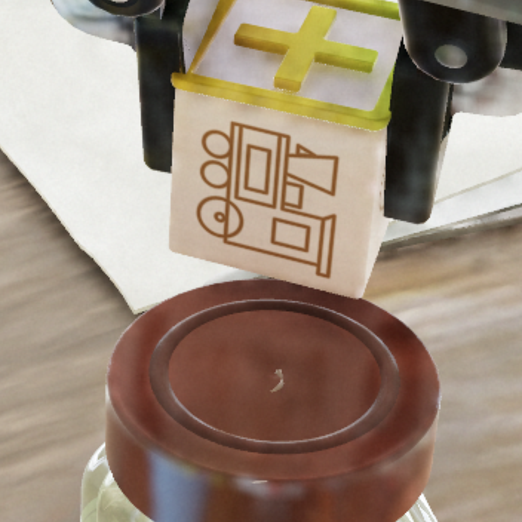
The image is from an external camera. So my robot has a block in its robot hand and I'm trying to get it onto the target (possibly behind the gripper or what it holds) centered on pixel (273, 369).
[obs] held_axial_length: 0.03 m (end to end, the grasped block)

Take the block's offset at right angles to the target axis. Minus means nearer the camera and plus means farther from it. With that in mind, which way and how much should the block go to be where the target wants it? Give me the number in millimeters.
-30.3 mm
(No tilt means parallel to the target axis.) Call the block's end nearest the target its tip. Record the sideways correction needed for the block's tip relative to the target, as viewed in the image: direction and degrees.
Right, 2°
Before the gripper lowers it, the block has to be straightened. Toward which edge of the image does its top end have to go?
Left
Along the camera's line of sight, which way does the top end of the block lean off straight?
Toward the camera
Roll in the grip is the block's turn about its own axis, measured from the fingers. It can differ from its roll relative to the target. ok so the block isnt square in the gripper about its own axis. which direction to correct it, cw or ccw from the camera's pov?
ccw
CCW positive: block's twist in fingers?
-2°
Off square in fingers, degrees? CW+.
+2°
